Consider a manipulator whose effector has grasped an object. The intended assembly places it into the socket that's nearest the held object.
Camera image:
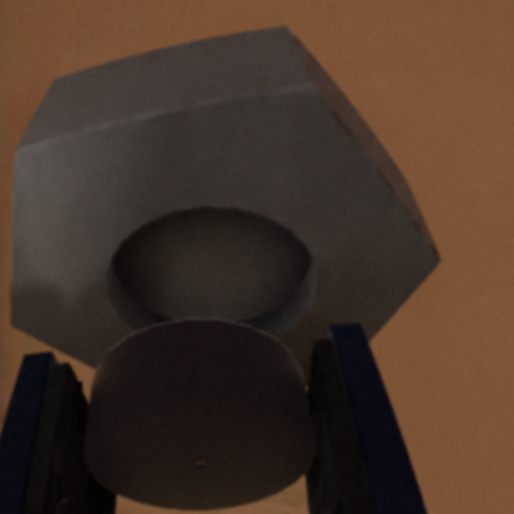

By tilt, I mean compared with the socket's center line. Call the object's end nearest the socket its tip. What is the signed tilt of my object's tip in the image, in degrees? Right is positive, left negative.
-2°
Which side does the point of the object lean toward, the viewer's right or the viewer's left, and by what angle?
The viewer's left, 2°
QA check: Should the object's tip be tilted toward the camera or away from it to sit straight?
The tip should be tilted 5° toward the camera.
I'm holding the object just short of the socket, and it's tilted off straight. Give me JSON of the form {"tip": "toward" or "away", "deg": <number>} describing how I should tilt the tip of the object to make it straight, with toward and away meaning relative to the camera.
{"tip": "toward", "deg": 5}
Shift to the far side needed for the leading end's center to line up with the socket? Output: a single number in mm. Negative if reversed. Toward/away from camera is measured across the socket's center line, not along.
0
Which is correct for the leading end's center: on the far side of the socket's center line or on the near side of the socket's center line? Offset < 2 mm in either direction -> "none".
none
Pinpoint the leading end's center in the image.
(198, 392)
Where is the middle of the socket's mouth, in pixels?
(212, 290)
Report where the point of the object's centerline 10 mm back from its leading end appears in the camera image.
(199, 458)
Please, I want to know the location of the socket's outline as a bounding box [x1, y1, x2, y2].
[105, 206, 317, 352]
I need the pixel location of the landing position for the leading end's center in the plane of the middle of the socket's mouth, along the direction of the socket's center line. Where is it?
(199, 289)
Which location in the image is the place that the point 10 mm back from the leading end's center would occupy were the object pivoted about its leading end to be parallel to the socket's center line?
(197, 461)
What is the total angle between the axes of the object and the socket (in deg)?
5°
